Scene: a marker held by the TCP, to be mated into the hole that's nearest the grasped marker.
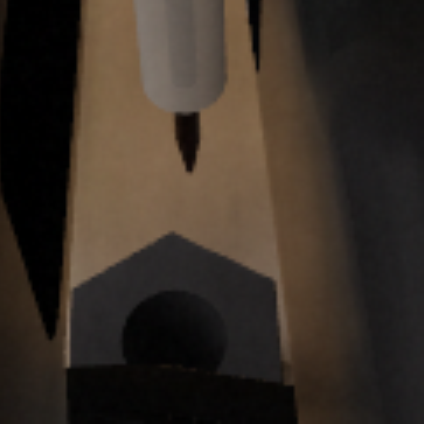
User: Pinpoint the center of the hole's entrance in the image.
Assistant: (174, 339)
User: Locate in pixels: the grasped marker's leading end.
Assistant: (190, 170)
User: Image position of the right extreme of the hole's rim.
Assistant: (226, 333)
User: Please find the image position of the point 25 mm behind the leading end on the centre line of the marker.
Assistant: (180, 20)
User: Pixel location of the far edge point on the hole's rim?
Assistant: (168, 290)
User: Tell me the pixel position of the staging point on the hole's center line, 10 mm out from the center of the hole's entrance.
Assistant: (168, 297)
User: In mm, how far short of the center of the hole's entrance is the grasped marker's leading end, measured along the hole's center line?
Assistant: 32.7 mm
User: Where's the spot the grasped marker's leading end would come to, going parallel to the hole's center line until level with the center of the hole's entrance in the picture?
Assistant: (205, 321)
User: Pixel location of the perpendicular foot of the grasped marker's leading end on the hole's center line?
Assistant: (154, 189)
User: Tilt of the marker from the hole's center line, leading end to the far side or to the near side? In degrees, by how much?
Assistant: 0 degrees
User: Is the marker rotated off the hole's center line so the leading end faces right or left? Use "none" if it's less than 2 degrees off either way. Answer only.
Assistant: none
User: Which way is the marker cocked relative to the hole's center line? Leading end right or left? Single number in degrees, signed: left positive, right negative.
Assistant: +1
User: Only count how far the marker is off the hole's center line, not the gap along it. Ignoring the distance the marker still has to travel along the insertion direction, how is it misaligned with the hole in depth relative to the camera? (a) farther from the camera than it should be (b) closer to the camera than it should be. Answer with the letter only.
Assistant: a
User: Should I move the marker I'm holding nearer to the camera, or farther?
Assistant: I should move it nearer.
